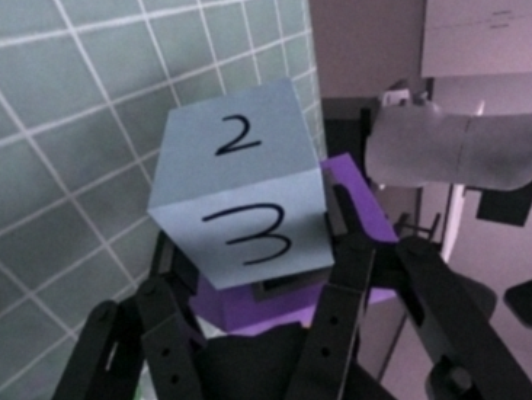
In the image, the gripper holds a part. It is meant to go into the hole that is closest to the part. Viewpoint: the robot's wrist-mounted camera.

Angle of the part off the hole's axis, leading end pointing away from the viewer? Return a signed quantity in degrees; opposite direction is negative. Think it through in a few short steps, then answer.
Leading end at [268, 226]
50 mm back along its center line: [242, 165]
If it were straight, that would be at [245, 172]
The difference has a component of 7.7 px away from the viewer
At about 1.52 px/mm, that's 7.7 / 1.52 = 5.1 mm
Its rear end leans asin(5.1 / 50) = 6° that way, so its leading end points toward the viewer
So: -6
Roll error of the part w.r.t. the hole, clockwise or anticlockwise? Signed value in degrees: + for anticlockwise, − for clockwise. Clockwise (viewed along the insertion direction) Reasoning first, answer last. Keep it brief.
Across its leading end, its midline runs from [217, 238] to [320, 214]
Matched to the hole, that would run from [217, 243] to [318, 210]
So it's rolled about 7° clockwise
So: -7
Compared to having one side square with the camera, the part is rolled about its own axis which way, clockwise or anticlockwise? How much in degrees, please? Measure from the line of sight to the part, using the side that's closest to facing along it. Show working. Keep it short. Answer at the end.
Across its leading end, its midline runs from [217, 238] to [320, 214]
Square to the camera, that would run from [218, 247] to [316, 206]
So it's rolled about 12° clockwise
So: Clockwise, 12 degrees
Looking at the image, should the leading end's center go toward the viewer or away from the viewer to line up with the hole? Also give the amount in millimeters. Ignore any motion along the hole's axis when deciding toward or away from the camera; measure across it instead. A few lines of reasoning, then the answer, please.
Leading end at [268, 226], hole at [296, 227]
Gap along the axis ≈ 21.6 mm
Pushed straight in, it lands at [274, 243]
Its miss has a component of 8.2 px toward the viewer
Scale that way ≈ 1.27 px/mm
Offset = 8.2 / 1.27 = 6.5 mm
So: Away, 6.5 mm
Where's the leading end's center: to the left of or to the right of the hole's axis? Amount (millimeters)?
Left, 17.5 mm
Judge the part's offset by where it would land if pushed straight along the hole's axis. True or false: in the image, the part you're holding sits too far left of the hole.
True
